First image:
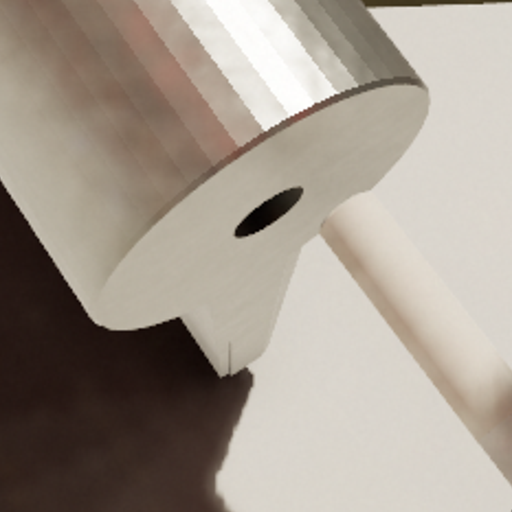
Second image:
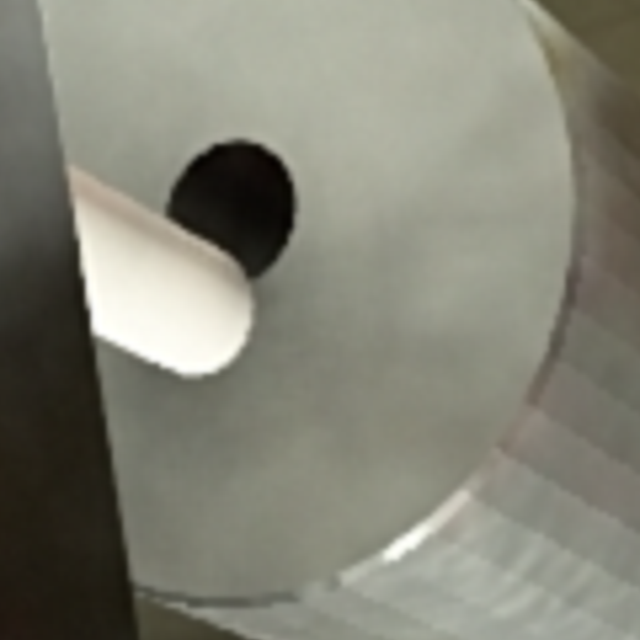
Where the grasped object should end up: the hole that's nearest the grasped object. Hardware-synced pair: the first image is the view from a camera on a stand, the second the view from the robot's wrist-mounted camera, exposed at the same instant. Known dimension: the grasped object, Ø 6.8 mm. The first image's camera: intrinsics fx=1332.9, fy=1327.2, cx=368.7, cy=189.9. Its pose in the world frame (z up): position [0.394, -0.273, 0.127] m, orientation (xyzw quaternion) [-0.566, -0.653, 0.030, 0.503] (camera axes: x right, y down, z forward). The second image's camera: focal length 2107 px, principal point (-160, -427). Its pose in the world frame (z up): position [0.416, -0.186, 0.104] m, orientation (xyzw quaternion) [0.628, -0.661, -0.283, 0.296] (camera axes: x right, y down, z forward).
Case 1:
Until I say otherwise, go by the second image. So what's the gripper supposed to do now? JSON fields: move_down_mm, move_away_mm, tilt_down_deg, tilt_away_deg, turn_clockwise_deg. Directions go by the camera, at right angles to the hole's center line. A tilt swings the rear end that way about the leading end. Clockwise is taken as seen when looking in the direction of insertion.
{"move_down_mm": -5.5, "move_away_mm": 5.3, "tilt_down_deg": -1, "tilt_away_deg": 2, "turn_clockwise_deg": 0}
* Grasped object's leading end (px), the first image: (344, 211)
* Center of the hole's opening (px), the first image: (269, 212)
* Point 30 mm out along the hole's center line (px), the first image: (437, 450)
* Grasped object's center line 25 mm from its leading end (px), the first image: (498, 411)
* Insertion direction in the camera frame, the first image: [-0.57, -0.78, 0.24]
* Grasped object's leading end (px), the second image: (201, 312)
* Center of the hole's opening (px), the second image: (229, 212)
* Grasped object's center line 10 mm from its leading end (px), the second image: (103, 261)
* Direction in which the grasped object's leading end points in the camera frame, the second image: [0.61, 0.48, 0.63]
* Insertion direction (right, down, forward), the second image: [0.62, 0.50, 0.60]
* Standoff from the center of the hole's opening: 5.7 mm
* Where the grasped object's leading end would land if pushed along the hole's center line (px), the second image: (253, 341)
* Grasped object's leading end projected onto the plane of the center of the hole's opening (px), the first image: (312, 167)
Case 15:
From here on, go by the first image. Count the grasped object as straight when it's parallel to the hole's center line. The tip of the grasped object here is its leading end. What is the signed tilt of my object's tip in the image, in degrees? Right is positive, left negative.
-1.6°
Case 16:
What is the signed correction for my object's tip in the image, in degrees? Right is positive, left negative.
1.6°
